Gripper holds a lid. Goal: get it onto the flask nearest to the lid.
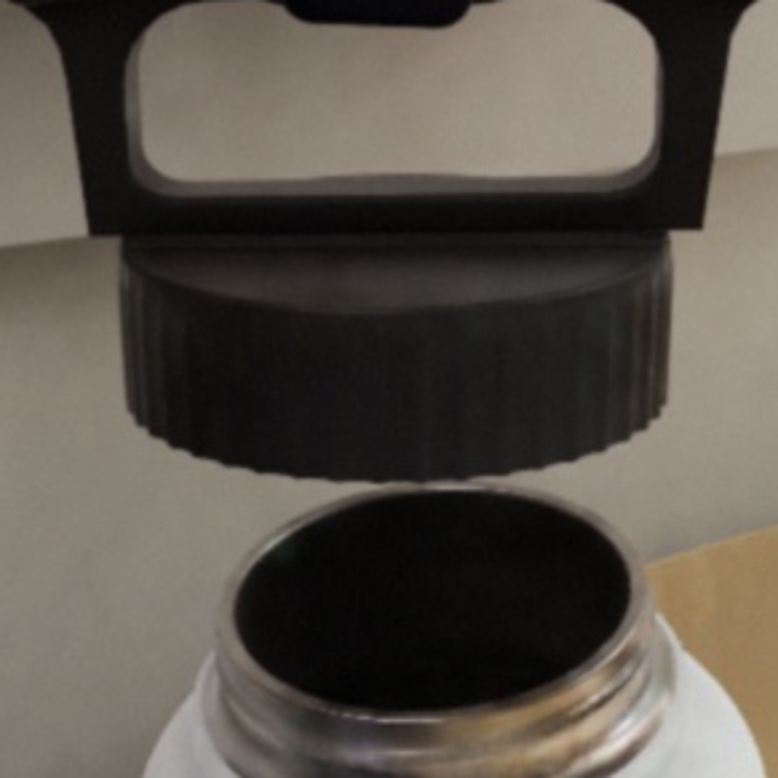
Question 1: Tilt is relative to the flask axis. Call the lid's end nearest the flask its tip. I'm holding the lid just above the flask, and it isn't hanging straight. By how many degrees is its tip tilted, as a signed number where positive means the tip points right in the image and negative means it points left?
-4.2°
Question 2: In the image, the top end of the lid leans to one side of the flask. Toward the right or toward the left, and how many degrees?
Toward the right, 4.2°
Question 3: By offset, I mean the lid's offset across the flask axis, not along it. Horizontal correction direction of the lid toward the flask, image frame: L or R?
R
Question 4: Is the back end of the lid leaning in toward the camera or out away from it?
away
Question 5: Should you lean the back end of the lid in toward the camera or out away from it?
toward
